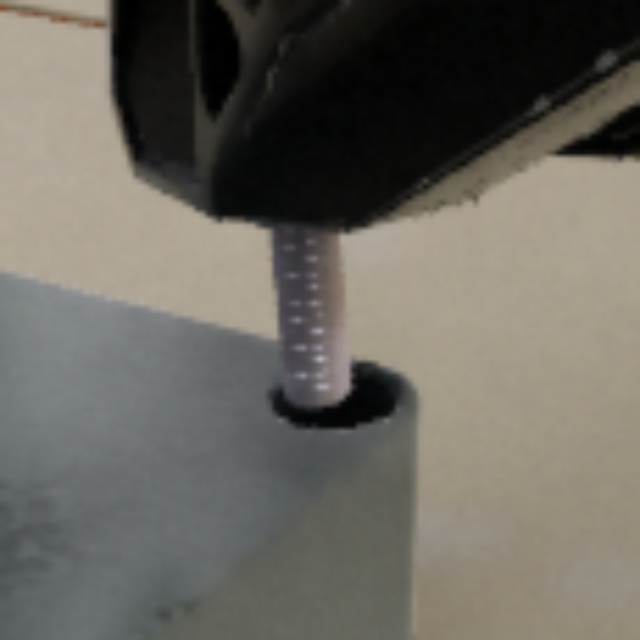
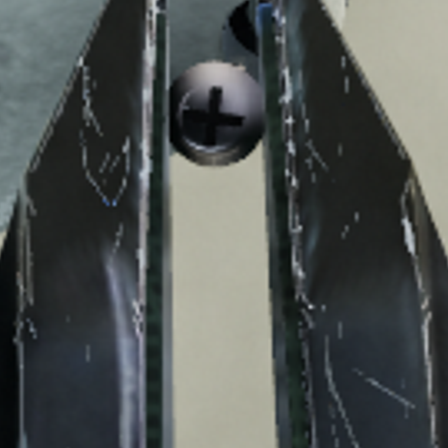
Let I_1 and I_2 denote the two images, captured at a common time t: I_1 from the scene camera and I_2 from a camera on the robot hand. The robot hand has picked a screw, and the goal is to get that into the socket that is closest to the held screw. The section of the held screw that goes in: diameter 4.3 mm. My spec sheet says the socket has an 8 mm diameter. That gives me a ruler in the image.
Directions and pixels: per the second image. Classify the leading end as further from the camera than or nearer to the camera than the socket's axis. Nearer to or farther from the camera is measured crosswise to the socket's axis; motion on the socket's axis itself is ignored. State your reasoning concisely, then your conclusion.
The second image: leading end at (230, 88), socket at (271, 43)
The first image: leading end at (319, 399), socket at (334, 394)
Let g be the gap along the axis, d the offset away from the second image's camera, and s the offset to the right in the second image
s ≈ -2.8 mm
In the second image it looks 4.0 mm out along the axis: 0.28 g + 0.96 d + 0.03 s = 4.0
In the first image it looks -0.2 mm out along the axis: 0.87 g - 0.44 d + 0.23 s = -0.2
Solving: g = 2.3 mm, d = 3.6 mm
Answer: further
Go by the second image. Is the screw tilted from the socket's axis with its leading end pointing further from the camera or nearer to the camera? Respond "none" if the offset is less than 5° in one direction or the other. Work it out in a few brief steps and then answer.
Leading end at (230, 88)
20 mm back along its center line: (216, 112)
If it were straight, that would be at (217, 173)
The difference has a component of 58.9 px nearer to the camera
At about 13.47 px/mm, that's 58.9 / 13.47 = 4.4 mm
Its back end leans asin(4.4 / 20) = 13° that way, so its leading end points further from the camera
Answer: further
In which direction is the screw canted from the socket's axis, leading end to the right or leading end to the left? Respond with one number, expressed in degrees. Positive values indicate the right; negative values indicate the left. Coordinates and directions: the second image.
2
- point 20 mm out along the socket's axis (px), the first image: (350, 94)
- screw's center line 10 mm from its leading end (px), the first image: (305, 242)
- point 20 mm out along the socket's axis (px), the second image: (264, 121)
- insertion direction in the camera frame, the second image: [0.04, -0.26, 0.96]
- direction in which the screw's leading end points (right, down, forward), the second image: [0.05, -0.04, 1.00]
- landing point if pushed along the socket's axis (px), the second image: (231, 80)
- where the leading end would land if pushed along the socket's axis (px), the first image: (317, 430)
